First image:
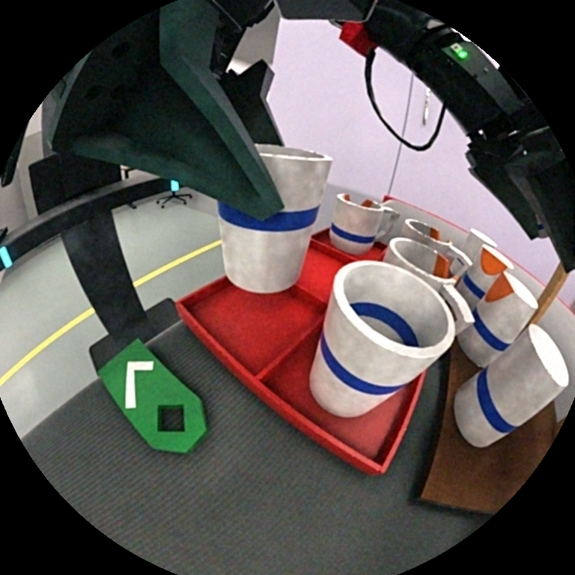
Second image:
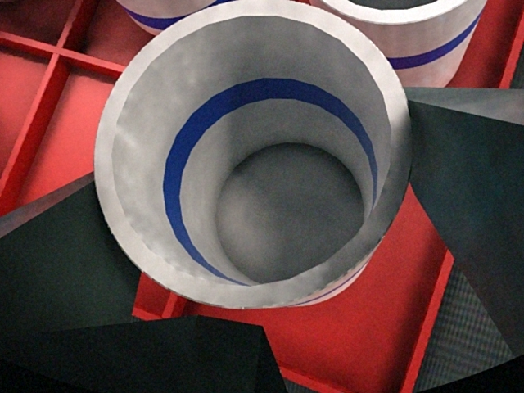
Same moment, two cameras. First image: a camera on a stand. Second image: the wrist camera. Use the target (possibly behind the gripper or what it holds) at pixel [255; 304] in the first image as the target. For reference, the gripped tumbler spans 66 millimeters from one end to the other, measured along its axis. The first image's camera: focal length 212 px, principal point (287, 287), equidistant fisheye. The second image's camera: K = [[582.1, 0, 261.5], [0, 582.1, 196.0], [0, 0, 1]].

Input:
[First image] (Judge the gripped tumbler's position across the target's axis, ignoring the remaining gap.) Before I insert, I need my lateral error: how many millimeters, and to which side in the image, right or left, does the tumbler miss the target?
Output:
4 mm, right
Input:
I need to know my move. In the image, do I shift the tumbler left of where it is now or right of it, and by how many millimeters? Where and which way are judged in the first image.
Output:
Left of it, 4 mm
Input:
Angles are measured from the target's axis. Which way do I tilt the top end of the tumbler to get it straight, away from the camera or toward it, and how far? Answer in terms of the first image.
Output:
Away from the camera, 3 degrees
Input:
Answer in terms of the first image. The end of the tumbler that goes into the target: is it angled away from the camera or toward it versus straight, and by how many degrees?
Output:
Away from the camera, 3°
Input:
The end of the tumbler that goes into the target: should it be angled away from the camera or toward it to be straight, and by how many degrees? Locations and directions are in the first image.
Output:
Toward the camera, 3°
